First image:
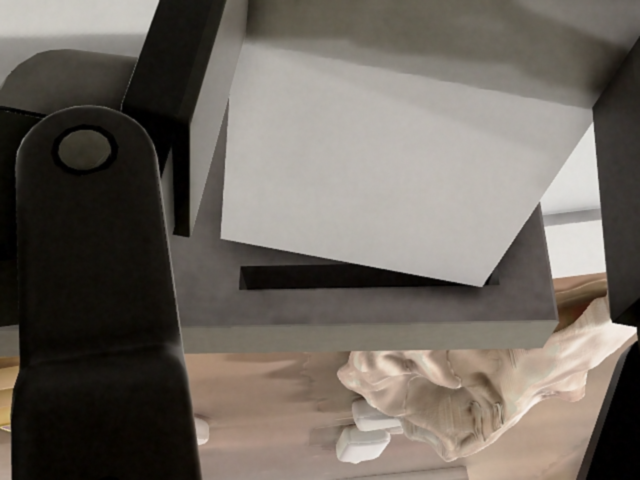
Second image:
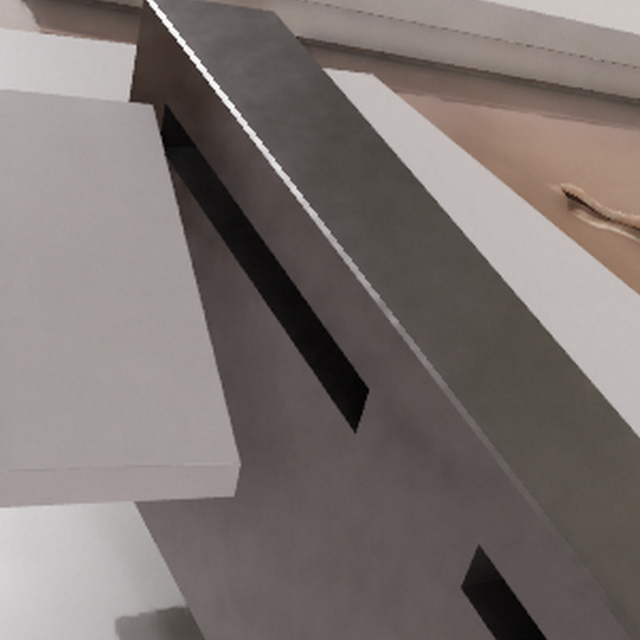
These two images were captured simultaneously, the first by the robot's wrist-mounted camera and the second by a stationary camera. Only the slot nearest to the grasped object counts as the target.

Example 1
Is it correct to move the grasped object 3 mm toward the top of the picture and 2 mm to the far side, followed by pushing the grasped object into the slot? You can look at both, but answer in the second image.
Not yet. Tilt the grasped object's rear end 2° toward the bottom of the picture and 11° to the near side, pivoting on its leading end. Turn it 8° counterclockwise, as seen from its rear end. Then make that move, and push it straight in.
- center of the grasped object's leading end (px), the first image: x=353, y=253
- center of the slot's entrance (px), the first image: x=368, y=275
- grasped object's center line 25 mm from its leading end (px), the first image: x=379, y=180
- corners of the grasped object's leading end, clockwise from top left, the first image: x=225, y=219, x=481, y=267, x=481, y=287, x=220, y=238
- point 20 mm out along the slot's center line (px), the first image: x=369, y=230
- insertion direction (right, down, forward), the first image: [0.04, 0.47, 0.88]
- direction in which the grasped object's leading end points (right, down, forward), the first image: [-0.14, 0.53, 0.84]
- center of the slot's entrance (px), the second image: x=252, y=253
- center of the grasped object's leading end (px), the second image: x=189, y=281
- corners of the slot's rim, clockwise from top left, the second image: x=165, y=102, x=369, y=389, x=355, y=434, x=158, y=145
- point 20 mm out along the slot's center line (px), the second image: x=53, y=251
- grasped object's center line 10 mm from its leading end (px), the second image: x=82, y=277
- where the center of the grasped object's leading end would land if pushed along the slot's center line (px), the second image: x=260, y=281
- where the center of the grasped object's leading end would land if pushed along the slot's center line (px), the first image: x=353, y=269
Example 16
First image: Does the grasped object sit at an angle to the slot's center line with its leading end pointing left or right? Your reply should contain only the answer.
left
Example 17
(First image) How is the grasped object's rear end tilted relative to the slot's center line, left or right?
right
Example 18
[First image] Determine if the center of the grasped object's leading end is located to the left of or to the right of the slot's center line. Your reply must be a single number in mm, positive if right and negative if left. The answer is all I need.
-3
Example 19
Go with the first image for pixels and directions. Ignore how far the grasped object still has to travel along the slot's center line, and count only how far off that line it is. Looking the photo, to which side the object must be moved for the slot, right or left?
Right
